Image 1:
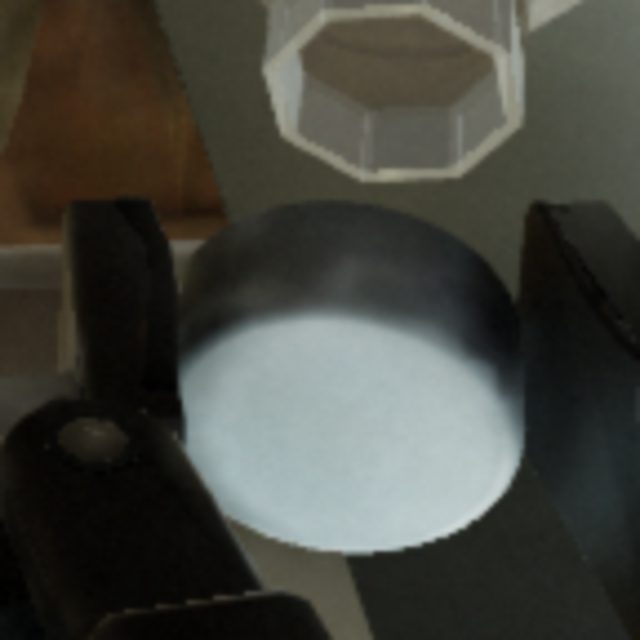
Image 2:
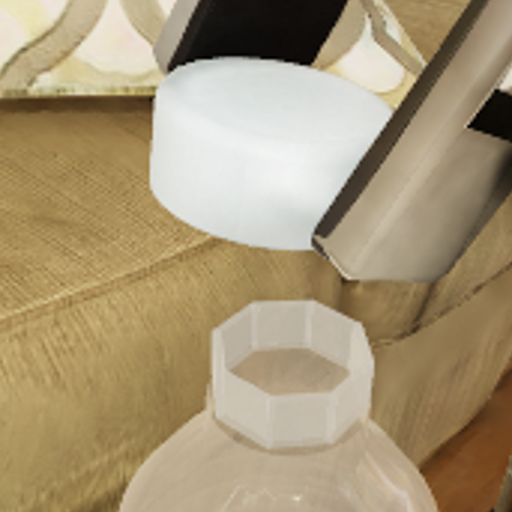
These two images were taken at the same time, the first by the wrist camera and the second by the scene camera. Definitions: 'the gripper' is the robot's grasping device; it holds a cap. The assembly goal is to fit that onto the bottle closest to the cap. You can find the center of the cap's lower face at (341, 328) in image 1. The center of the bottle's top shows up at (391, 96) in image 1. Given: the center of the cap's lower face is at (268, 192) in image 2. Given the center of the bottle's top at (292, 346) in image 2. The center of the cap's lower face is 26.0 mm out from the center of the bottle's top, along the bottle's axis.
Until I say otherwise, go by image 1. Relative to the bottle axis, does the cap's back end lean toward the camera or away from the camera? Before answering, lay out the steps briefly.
Leading end at (341, 328)
10 mm back along its center line: (335, 413)
If it were straight, that would be at (333, 422)
The difference has a component of 8.4 px toward the camera
At about 7.37 px/mm, that's 8.4 / 7.37 = 1.1 mm
Its back end leans asin(1.1 / 10) = 6° that way, so its leading end points away from the camera
=> toward
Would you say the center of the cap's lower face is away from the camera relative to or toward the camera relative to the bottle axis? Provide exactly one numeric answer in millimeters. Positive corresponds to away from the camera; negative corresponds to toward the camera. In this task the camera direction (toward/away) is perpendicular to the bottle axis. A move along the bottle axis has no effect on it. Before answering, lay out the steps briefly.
Image 1: leading end at (341, 328), bottle at (391, 96)
Image 2: leading end at (268, 192), bottle at (292, 346)
Let g be the gap along the axis, d the offset away from image 1's camera, and s the offset to the right in image 1
s ≈ -2.8 mm
In image 1 it looks 20.6 mm out along the axis: 0.69 g + 0.72 d + 0.01 s = 20.6
In image 2 it looks 19.6 mm out along the axis: 0.76 g - 0.44 d - 0.47 s = 19.6
Solving: g = 26.1 mm, d = 3.6 mm
=> 3.6
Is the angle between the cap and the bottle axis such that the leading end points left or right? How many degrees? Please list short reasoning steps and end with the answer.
Leading end at (341, 328)
10 mm back along its center line: (335, 413)
If it were straight, that would be at (333, 422)
The difference has a component of 1.2 px right
At about 12.32 px/mm, that's 1.2 / 12.32 = 0.1 mm
Its back end leans asin(0.1 / 10) = 1° that way, so its leading end points left
=> 1° left
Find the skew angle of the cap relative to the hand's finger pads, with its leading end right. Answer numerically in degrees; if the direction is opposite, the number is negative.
12
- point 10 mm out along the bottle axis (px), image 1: (386, 171)
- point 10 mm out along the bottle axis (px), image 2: (296, 292)
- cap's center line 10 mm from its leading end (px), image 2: (279, 119)
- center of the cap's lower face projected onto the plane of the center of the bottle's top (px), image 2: (261, 345)
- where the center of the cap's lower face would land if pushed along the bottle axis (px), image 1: (359, 120)
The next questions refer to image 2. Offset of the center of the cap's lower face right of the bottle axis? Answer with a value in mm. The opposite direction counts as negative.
-4.5
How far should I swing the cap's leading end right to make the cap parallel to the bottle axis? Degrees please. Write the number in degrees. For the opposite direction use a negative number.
5
